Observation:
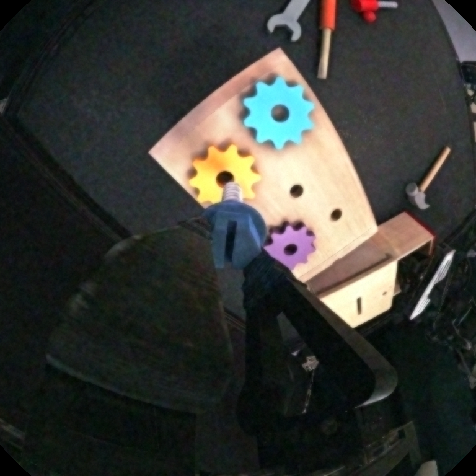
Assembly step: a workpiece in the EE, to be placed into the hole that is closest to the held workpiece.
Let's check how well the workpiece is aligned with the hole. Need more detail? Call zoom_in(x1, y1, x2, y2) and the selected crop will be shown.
zoom_in(180, 140, 280, 240)
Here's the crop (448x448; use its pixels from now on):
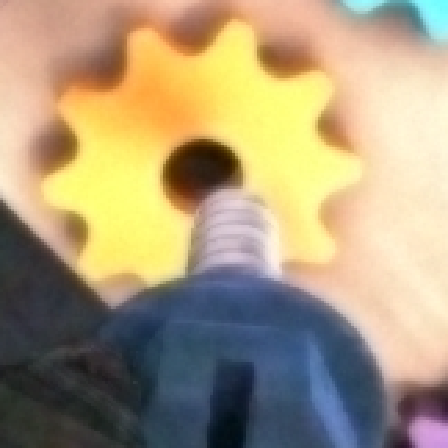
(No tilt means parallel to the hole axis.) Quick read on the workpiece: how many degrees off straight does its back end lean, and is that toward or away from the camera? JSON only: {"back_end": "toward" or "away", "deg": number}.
{"back_end": "away", "deg": 4}
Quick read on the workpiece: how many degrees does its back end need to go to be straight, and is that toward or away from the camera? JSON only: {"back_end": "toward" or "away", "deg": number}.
{"back_end": "toward", "deg": 4}
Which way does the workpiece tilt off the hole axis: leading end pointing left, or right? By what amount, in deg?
6 deg right
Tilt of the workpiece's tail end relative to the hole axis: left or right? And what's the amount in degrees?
6 deg left
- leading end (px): (232, 219)
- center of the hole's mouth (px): (202, 178)
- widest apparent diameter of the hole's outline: 82 px
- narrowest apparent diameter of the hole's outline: 77 px
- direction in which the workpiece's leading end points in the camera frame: [0.00, -0.62, 0.78]
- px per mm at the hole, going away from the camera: 5.8
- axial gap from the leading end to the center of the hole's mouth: 20 mm
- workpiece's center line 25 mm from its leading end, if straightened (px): (246, 290)
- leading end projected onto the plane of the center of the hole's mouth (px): (224, 178)
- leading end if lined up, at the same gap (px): (207, 220)
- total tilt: 8 deg
